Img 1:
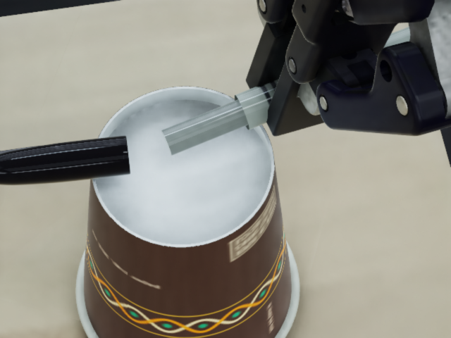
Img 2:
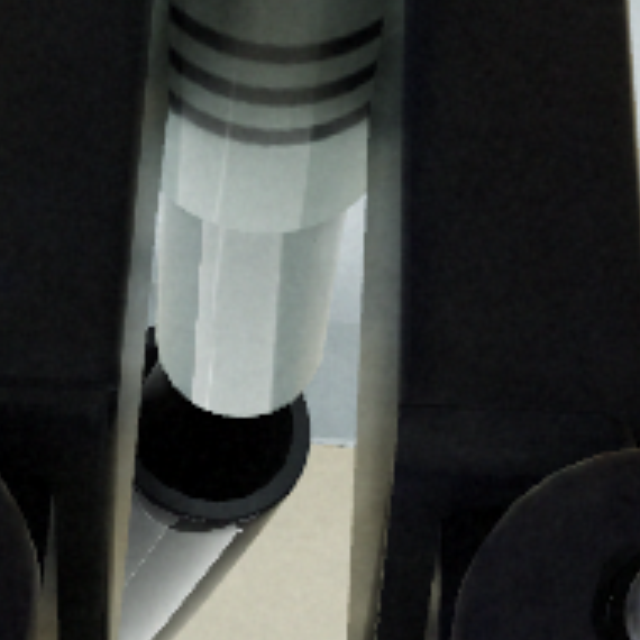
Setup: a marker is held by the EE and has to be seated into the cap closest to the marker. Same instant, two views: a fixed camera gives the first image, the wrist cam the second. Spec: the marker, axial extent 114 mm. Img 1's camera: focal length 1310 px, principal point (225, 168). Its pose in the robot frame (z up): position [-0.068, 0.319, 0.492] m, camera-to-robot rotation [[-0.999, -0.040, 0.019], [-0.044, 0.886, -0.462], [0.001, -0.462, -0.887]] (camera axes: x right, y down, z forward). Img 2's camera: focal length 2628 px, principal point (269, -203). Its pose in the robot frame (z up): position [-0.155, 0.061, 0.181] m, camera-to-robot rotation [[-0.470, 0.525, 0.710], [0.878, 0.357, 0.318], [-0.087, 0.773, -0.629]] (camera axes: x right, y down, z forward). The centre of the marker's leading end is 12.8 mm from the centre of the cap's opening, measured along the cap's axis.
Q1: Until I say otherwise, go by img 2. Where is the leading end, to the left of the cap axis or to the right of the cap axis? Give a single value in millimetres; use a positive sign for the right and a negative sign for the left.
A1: -2

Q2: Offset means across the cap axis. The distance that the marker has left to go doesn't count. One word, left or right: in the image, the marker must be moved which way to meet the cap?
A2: right

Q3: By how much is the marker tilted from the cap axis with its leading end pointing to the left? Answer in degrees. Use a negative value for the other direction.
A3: -15

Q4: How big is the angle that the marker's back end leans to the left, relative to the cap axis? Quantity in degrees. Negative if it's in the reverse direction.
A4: 15

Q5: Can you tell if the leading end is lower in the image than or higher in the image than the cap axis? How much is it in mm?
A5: 1 mm lower

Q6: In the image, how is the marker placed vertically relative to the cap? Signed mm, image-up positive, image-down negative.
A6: -1 mm

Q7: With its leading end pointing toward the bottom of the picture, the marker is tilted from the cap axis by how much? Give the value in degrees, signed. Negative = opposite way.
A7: -4

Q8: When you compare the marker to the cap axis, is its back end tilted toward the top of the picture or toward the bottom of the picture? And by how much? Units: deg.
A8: 4 deg down

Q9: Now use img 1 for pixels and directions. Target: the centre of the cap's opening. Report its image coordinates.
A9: (128, 154)

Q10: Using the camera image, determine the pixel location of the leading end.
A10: (166, 143)

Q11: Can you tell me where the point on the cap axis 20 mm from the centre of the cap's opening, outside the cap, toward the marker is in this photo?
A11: (189, 147)

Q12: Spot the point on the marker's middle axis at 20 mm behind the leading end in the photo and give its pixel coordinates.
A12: (222, 120)

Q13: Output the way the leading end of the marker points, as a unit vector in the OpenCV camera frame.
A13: [-0.92, 0.38, -0.10]

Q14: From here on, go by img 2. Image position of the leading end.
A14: (240, 336)

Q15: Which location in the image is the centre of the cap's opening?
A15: (207, 415)

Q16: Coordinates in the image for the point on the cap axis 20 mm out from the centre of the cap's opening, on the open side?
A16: (318, 255)

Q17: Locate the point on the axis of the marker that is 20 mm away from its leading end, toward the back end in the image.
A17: (256, 171)

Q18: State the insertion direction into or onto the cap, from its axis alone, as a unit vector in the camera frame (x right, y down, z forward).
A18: [-0.30, 0.59, 0.75]

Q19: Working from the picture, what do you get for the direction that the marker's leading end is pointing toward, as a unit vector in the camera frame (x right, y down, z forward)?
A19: [-0.05, 0.56, 0.83]

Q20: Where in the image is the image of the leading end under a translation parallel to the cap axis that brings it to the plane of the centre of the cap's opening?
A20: (174, 434)

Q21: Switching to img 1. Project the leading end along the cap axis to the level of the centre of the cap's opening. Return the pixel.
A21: (127, 147)

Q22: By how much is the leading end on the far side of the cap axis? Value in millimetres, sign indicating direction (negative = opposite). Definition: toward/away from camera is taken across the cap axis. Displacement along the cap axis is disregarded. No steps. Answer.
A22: -1

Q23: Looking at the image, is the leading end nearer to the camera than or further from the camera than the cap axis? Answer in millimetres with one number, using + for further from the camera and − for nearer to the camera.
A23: -1

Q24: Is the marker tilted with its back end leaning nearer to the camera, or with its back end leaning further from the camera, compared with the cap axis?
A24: Further

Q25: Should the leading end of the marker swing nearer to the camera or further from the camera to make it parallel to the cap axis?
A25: Further
